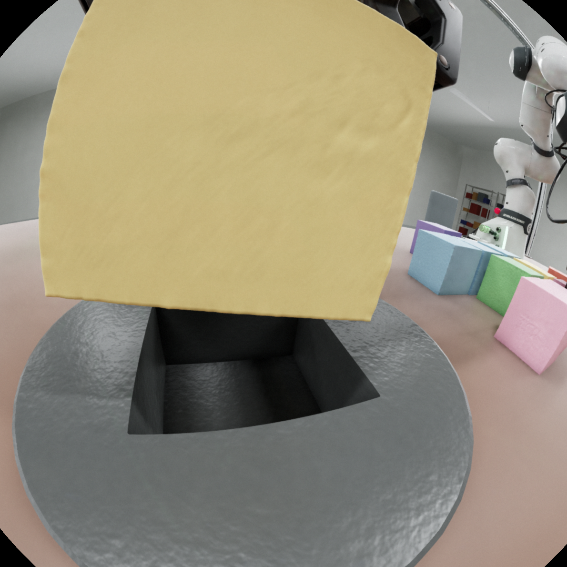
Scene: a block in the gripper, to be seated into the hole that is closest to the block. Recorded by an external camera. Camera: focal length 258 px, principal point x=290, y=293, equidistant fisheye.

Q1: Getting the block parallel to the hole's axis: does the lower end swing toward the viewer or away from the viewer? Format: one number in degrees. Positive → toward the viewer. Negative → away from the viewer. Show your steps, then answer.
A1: If it were straight, the block would be seen about 70° from end-on
It's seen about 73° from end-on
Its rear end leans 73 - 70 = 3° away from the viewer, so its lower end points toward the viewer
Answer: -3
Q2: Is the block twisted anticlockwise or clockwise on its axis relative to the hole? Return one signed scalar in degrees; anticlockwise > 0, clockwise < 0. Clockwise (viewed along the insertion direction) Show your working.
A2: Across its lower end, its midline runs from x=101, y=248 to x=316, y=272
Matched to the hole, that would run from x=100, y=249 to x=315, y=271
So it's rolled about 1° clockwise
Answer: -1
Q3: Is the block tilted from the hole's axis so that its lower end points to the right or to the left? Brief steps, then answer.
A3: Lower end at x=211, y=259
50 mm back along its center line: x=251, y=76
If it were straight, that would be at x=228, y=69
The difference has a component of 23.9 px to the right
At about 4.04 px/mm, that's 23.9 / 4.04 = 5.9 mm
Its rear end leans asin(5.9 / 50) = 7° that way, so its lower end points to the left
Answer: left
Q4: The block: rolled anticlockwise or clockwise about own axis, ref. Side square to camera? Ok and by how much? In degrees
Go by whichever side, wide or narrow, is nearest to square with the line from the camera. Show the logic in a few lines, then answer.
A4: Across its lower end, its midline runs from x=101, y=248 to x=316, y=272
Square to the camera, that would run from x=103, y=247 to x=318, y=274
So it's rolled about 3° anticlockwise
Answer: anticlockwise, 3°
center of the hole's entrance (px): x=243, y=341
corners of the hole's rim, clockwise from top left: x=154, y=298, x=303, y=293, x=382, y=397, x=126, y=434
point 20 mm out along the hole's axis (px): x=245, y=283
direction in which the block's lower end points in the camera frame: [-0.22, 0.91, 0.36]
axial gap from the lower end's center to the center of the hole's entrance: 26.6 mm
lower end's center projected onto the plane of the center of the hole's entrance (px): x=213, y=340
